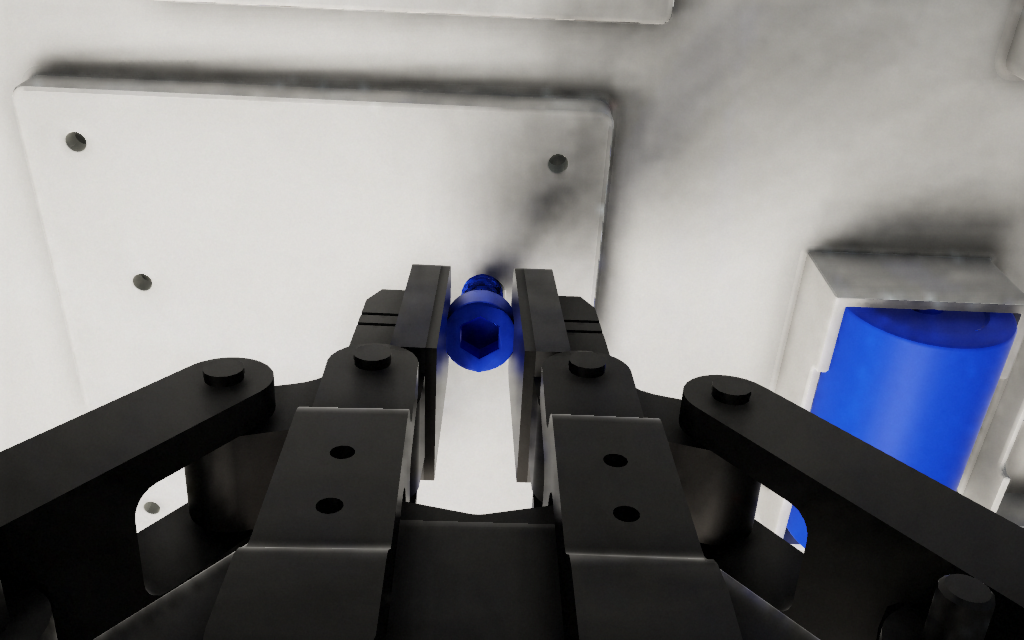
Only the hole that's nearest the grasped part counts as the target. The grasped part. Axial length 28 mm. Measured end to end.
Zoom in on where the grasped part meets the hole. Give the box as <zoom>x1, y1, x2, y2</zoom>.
<zoom>390, 250, 580, 440</zoom>
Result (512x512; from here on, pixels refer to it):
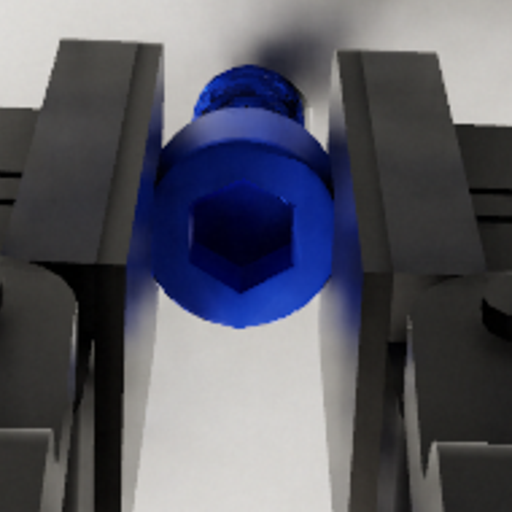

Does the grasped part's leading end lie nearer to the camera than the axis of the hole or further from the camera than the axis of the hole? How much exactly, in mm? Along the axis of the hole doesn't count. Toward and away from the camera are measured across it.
2 mm nearer

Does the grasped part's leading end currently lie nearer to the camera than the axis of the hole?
Yes

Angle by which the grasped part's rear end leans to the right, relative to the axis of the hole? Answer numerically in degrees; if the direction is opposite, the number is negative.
0

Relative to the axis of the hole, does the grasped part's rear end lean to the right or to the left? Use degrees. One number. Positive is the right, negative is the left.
0

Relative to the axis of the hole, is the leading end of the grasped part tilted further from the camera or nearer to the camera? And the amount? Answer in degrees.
13 degrees further
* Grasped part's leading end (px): [248, 116]
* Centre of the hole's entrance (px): [252, 122]
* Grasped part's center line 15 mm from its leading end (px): [245, 175]
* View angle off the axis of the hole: 29 degrees
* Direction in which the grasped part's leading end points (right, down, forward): [-0.01, -0.30, 0.95]
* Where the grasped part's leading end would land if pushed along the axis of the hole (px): [250, 97]
